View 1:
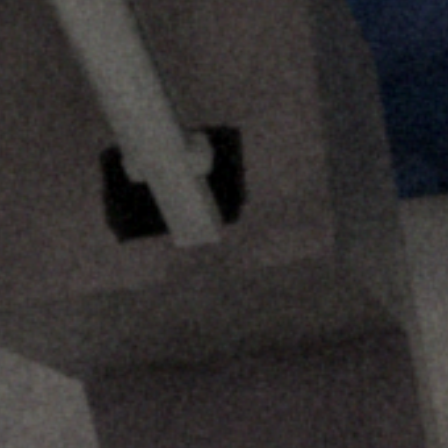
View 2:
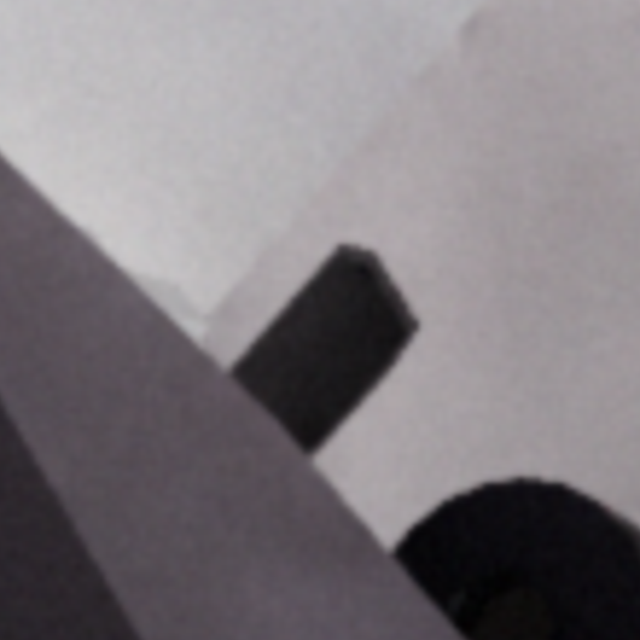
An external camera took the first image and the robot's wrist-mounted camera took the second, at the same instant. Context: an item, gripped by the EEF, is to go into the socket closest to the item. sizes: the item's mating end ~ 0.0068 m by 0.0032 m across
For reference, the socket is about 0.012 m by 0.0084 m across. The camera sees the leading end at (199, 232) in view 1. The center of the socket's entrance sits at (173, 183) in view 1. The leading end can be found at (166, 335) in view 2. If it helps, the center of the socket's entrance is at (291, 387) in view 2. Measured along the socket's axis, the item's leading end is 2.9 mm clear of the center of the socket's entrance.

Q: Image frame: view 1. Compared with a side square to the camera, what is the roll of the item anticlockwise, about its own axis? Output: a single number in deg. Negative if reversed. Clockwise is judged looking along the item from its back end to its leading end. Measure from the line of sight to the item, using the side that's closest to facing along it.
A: -22.2
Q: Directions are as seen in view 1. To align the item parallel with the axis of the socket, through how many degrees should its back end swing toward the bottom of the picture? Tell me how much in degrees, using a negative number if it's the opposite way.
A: 23.5
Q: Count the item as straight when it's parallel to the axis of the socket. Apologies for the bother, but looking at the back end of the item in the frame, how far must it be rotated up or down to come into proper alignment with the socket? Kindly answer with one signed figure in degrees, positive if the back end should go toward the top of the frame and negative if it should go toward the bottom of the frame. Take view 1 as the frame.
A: -23.5°
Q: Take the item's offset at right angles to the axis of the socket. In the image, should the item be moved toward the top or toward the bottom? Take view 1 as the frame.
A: Top
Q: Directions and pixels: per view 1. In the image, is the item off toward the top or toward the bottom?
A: Bottom
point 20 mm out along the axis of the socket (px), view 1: (93, 111)
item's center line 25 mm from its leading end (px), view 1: (107, 24)
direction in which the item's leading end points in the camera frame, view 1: [0.24, 0.60, 0.77]
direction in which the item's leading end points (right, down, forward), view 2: [0.68, 0.26, 0.69]
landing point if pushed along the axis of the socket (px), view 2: (214, 364)
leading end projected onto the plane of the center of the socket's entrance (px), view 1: (209, 240)
